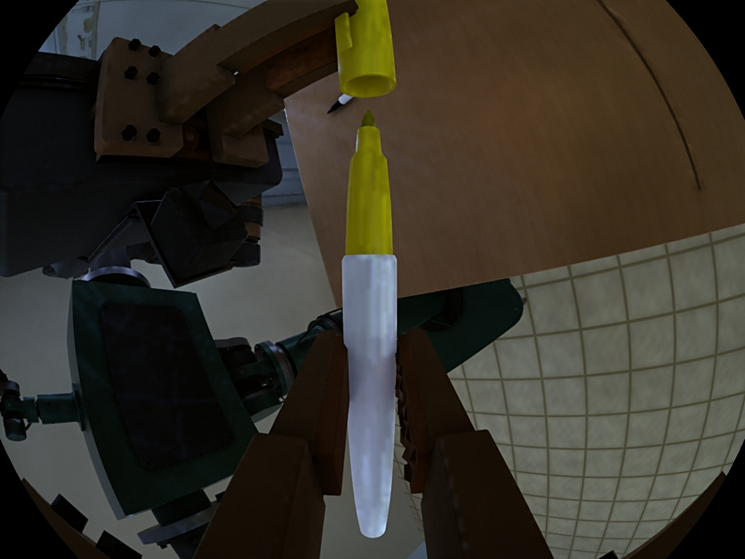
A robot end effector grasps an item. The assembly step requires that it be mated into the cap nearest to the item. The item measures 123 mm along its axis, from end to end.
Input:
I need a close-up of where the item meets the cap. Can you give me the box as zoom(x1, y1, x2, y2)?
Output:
zoom(250, 20, 420, 190)
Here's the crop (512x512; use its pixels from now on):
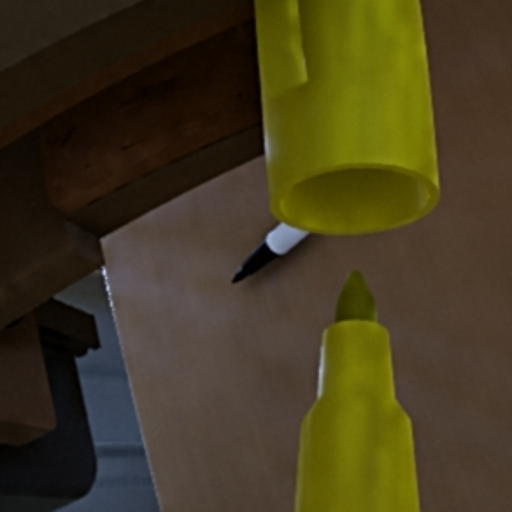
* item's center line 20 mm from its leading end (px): [356, 498]
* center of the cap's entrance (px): [354, 201]
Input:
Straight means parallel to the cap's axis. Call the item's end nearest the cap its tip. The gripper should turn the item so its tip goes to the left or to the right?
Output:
So the tip goes to the left.
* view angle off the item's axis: 58 degrees
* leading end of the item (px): [355, 273]
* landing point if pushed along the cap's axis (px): [351, 223]
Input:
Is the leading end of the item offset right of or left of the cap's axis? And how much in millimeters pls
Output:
left, 0.4 mm
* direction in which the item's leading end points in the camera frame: [-0.01, -1.00, -0.04]
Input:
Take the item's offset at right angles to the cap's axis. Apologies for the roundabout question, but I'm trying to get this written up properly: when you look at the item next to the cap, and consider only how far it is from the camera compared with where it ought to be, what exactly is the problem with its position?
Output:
It's too far from the camera
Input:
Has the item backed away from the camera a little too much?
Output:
Yes
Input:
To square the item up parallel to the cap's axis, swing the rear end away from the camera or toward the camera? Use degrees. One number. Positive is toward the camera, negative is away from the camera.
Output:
-10
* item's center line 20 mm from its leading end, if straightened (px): [372, 506]
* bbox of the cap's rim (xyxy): [280, 167, 428, 231]
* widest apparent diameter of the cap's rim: 149 px
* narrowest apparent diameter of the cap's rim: 62 px
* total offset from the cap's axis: 4.3 mm
